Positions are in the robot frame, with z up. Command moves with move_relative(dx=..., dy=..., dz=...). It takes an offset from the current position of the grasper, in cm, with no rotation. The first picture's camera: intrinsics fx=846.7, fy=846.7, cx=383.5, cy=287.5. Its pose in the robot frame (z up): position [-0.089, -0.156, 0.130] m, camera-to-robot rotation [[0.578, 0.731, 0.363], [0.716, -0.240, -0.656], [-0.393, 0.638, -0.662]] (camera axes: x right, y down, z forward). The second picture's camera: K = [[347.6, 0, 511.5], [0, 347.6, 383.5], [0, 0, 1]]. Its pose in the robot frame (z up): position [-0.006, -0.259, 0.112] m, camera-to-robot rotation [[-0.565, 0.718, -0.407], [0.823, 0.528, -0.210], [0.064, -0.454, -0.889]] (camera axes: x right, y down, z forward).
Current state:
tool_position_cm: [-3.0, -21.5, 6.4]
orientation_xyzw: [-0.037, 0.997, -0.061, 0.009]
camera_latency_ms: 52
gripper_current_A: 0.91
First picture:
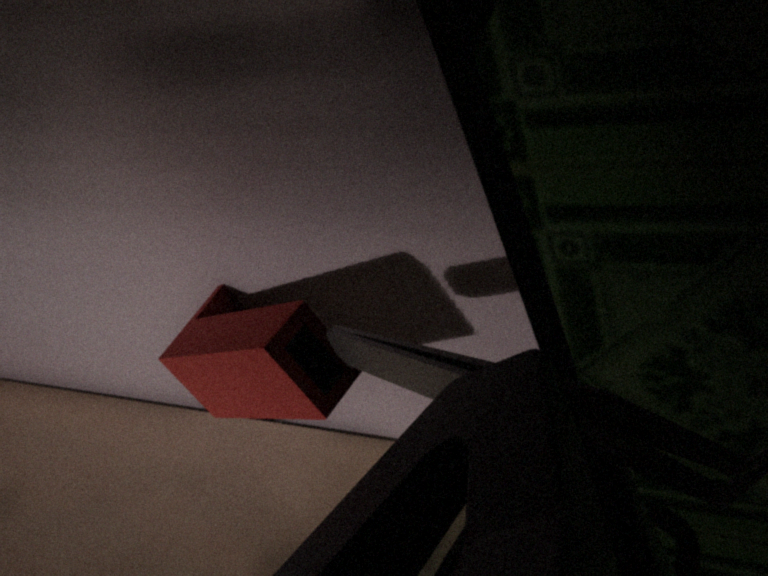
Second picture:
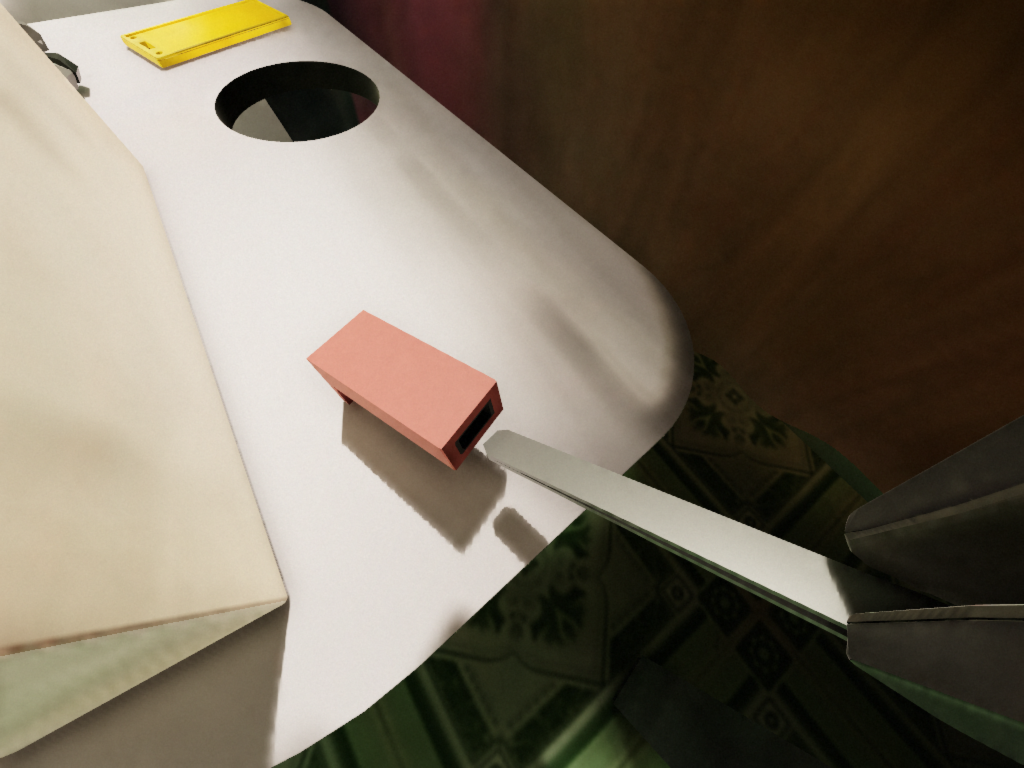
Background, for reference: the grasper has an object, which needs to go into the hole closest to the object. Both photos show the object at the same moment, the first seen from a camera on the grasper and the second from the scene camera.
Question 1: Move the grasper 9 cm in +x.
move_relative(dx=9.0, dy=0.0, dz=0.0)
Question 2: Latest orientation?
[-0.037, 0.997, -0.061, 0.009]
